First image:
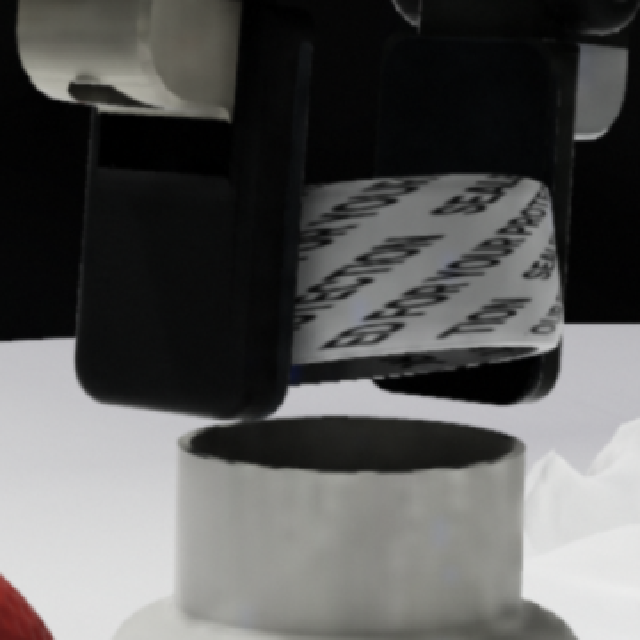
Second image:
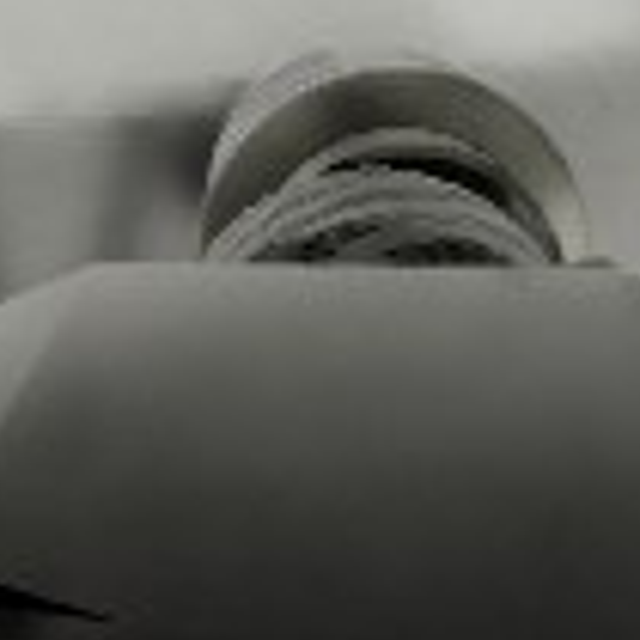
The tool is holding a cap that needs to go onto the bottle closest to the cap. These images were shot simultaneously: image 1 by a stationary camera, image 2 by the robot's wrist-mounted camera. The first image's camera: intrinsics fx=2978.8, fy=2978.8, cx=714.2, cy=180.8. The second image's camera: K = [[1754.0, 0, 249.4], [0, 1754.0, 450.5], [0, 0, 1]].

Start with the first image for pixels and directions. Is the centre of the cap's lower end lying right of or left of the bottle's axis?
Right

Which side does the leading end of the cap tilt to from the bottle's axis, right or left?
Right

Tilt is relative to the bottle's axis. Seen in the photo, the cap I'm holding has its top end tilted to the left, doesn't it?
Yes

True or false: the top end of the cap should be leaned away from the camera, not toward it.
False

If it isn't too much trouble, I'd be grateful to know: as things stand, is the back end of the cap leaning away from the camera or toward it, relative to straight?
Away

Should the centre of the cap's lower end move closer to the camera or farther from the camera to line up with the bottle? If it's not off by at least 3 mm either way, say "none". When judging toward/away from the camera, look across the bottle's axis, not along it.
Closer

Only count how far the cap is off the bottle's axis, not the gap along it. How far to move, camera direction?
5.2 mm toward the camera.
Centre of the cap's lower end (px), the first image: (365, 368)
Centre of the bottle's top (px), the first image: (352, 443)
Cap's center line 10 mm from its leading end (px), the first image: (354, 267)
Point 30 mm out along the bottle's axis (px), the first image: (360, 133)
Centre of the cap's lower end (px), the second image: (371, 347)
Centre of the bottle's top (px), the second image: (409, 304)
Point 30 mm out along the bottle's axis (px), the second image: (438, 370)
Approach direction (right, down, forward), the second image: [0.00, -0.27, 0.96]
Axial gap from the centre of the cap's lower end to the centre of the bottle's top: 6.6 mm
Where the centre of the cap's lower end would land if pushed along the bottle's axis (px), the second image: (367, 333)
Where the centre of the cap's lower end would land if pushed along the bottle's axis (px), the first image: (363, 434)

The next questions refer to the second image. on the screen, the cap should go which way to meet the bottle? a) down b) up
b

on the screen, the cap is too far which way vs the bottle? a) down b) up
a

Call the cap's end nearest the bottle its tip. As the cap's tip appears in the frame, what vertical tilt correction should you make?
Tip tilted down
